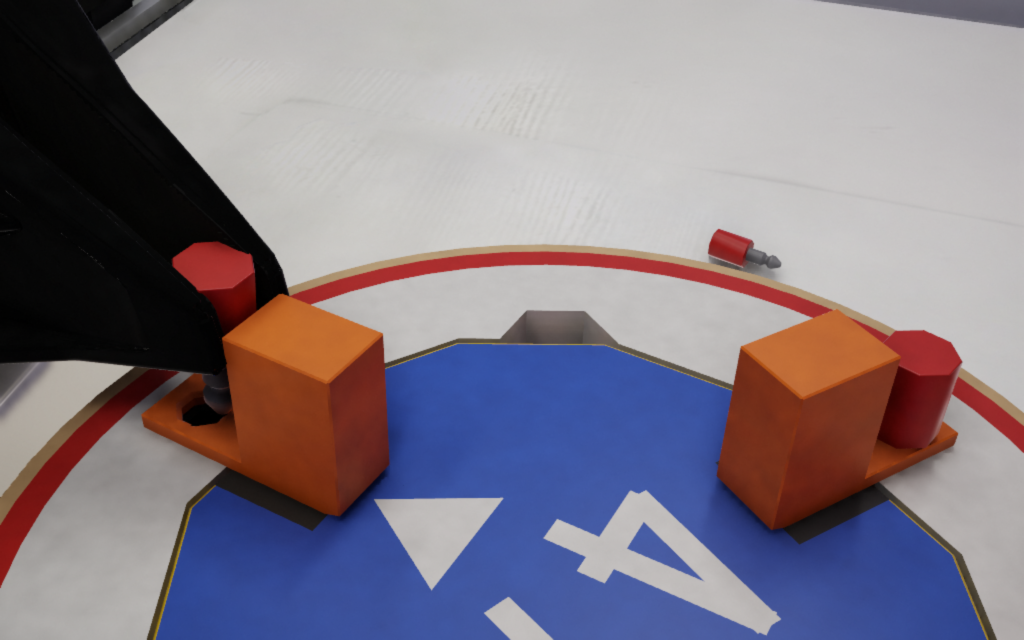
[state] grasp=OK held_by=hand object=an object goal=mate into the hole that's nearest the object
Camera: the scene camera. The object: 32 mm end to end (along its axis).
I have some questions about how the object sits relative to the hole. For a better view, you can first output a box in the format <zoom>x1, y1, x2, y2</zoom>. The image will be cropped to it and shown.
<zoom>90, 270, 370, 550</zoom>
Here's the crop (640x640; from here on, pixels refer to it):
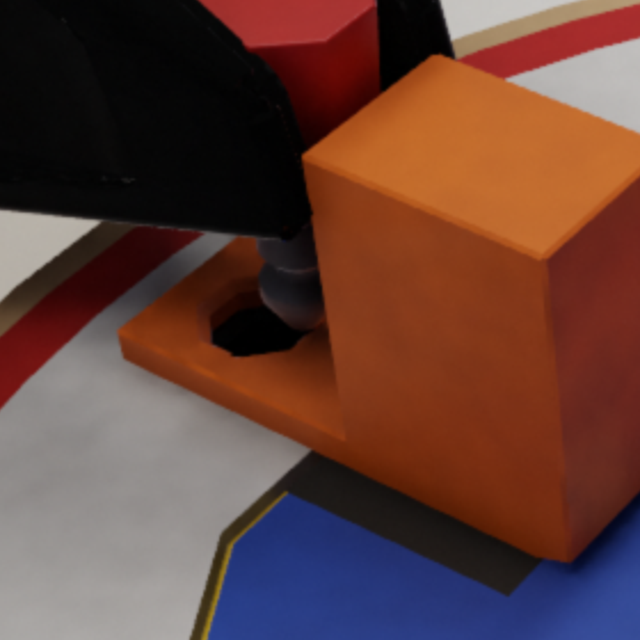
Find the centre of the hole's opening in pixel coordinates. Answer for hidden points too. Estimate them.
(260, 313)
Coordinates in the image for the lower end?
(304, 321)
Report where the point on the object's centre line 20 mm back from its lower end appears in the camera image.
(290, 117)
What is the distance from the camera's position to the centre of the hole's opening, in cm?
20.6 cm
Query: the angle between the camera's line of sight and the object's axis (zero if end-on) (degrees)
45
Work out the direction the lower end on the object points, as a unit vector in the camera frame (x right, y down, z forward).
[-0.11, 0.76, 0.64]
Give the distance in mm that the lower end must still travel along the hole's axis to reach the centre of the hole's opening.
1 mm
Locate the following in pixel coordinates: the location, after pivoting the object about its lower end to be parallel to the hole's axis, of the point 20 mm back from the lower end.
(267, 107)
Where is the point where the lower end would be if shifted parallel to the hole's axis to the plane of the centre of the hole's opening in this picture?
(306, 335)
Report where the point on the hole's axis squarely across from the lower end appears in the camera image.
(258, 299)
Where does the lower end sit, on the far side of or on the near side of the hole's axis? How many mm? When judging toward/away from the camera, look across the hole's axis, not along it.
3 mm to the near side
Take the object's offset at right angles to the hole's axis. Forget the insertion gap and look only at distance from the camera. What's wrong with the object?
Too close to the camera.
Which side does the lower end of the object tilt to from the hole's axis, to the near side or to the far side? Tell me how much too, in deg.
4° to the far side
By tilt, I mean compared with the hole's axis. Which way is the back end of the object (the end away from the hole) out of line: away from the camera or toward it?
Toward it
